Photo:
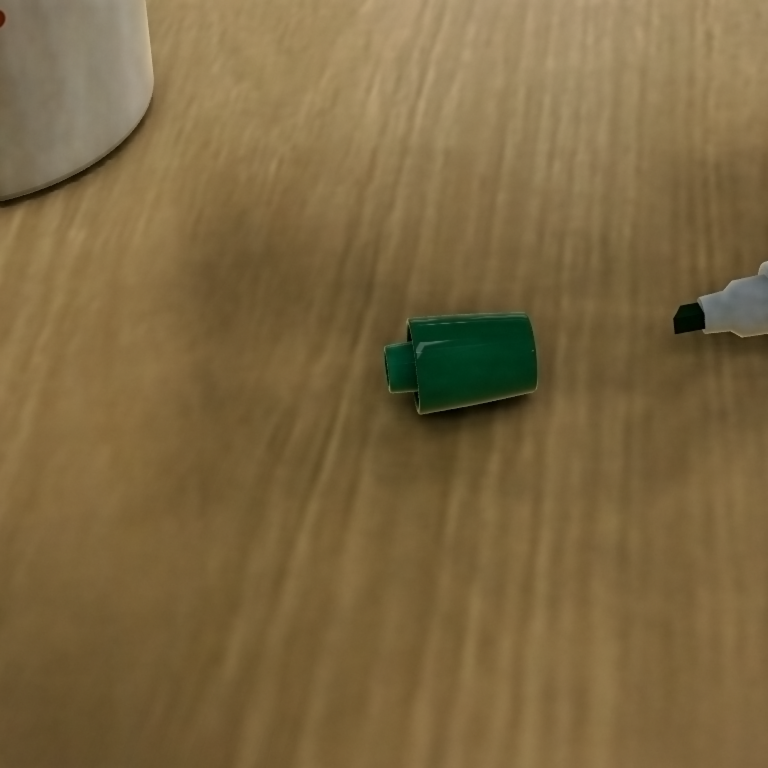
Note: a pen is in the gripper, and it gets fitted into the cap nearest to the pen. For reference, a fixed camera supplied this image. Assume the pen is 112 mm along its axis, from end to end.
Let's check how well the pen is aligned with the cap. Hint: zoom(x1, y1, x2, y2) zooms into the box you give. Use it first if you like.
zoom(438, 140, 768, 470)
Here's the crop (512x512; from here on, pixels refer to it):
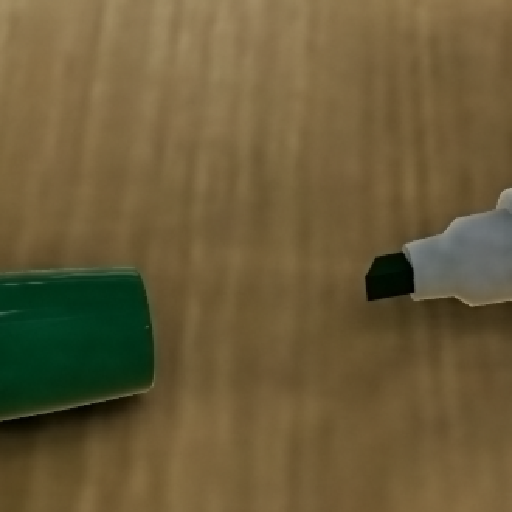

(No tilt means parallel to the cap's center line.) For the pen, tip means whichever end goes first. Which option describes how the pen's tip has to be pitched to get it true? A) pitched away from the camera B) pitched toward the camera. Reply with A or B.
B

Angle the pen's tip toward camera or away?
toward

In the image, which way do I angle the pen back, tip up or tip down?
Tip up

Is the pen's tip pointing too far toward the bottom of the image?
Yes

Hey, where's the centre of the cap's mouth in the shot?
(143, 328)

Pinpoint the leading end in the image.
(363, 284)

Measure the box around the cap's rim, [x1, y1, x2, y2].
[133, 275, 153, 382]

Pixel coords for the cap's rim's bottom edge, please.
(150, 382)

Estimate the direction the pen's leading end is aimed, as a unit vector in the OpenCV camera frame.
[-0.98, 0.18, 0.03]

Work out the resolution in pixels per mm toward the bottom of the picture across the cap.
8.0

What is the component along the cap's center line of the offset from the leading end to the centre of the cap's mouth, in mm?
27.9

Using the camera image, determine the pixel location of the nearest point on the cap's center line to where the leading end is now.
(362, 301)

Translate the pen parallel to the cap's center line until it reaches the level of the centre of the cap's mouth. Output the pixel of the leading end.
(143, 311)
